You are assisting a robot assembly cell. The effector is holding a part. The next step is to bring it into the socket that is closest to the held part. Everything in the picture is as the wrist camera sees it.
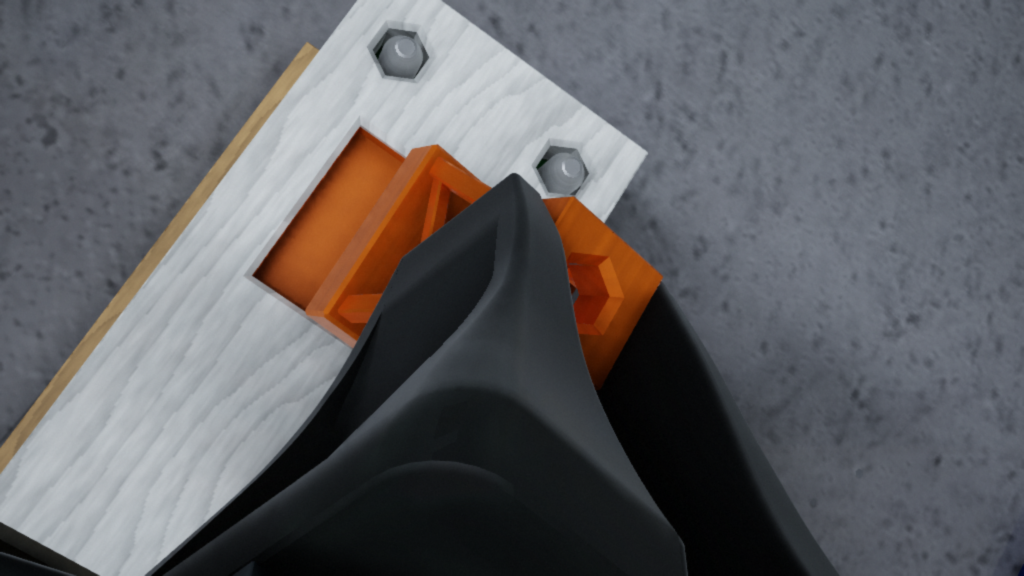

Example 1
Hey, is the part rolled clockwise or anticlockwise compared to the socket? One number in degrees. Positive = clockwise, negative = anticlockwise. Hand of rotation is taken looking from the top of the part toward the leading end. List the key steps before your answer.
Across its leading end, its midline runs from (380, 369) to (483, 206)
Matched to the socket, that would run from (378, 367) to (484, 207)
So it's rolled about 1° anticlockwise
So: -1

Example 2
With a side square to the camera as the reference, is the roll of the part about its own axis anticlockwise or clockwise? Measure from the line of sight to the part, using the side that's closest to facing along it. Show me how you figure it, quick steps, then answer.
Across its leading end, its midline runs from (380, 369) to (483, 206)
Square to the camera, that would run from (427, 384) to (438, 186)
So it's rolled about 32° clockwise
So: clockwise

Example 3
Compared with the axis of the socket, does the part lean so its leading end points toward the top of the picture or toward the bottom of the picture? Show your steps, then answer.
Leading end at (433, 285)
30 mm back along its center line: (538, 291)
If it were straight, that would be at (478, 251)
The difference has a component of 35.4 px toward the bottom of the picture
At about 7.77 px/mm, that's 35.4 / 7.77 = 4.6 mm
Its top leans asin(4.6 / 30) = 9° that way, so its leading end points toward the top of the picture
So: up

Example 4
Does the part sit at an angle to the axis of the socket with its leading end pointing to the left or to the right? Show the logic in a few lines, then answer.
Leading end at (433, 285)
30 mm back along its center line: (538, 291)
If it were straight, that would be at (478, 251)
The difference has a component of 63.0 px to the right
At about 7.61 px/mm, that's 63.0 / 7.61 = 8.3 mm
Its top leans asin(8.3 / 30) = 16° that way, so its leading end points to the left
So: left

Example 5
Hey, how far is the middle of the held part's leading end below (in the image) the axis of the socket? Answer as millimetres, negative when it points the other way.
7.4

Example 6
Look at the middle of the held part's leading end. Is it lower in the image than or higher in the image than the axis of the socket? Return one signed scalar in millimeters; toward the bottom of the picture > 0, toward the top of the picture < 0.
7.4

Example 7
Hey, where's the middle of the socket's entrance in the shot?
(387, 252)

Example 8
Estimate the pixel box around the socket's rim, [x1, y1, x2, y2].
[247, 119, 517, 387]

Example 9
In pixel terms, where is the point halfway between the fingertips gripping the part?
(548, 267)

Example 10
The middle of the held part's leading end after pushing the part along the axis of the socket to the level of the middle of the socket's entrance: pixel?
(416, 298)
